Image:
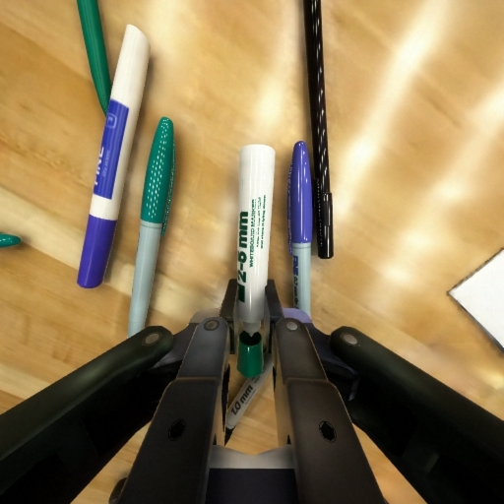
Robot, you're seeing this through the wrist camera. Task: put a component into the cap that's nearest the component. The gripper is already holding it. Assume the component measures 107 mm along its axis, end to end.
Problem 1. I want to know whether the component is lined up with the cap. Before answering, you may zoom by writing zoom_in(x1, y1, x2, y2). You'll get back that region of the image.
zoom_in(210, 280, 310, 380)
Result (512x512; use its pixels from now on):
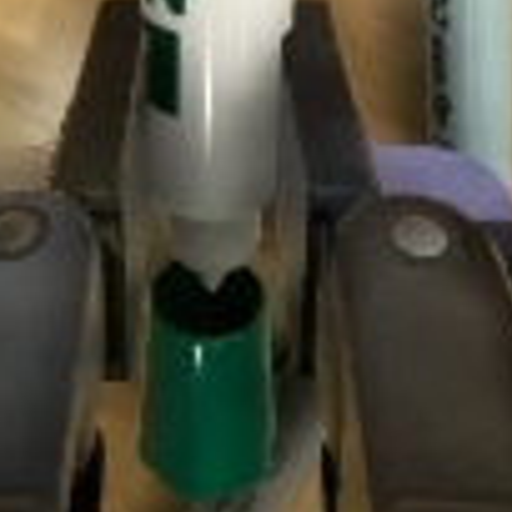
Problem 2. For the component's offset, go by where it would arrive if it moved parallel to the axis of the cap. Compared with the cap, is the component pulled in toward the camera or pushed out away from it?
Pulled in
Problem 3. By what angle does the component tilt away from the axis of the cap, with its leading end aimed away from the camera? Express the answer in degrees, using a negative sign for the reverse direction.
0
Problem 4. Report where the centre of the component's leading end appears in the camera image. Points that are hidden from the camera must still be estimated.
(211, 287)
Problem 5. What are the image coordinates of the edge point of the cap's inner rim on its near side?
(206, 338)
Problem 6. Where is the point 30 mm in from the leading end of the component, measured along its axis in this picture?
(219, 72)
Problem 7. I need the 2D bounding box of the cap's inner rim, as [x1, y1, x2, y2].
[154, 257, 261, 337]
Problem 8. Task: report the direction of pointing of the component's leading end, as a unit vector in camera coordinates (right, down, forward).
[-0.03, 0.97, 0.23]
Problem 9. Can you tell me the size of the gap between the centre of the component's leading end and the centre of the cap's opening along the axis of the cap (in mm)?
2.6 mm
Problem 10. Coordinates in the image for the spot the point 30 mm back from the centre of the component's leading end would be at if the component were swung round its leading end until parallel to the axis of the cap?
(217, 71)
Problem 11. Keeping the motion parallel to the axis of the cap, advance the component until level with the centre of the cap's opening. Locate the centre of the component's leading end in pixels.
(210, 305)
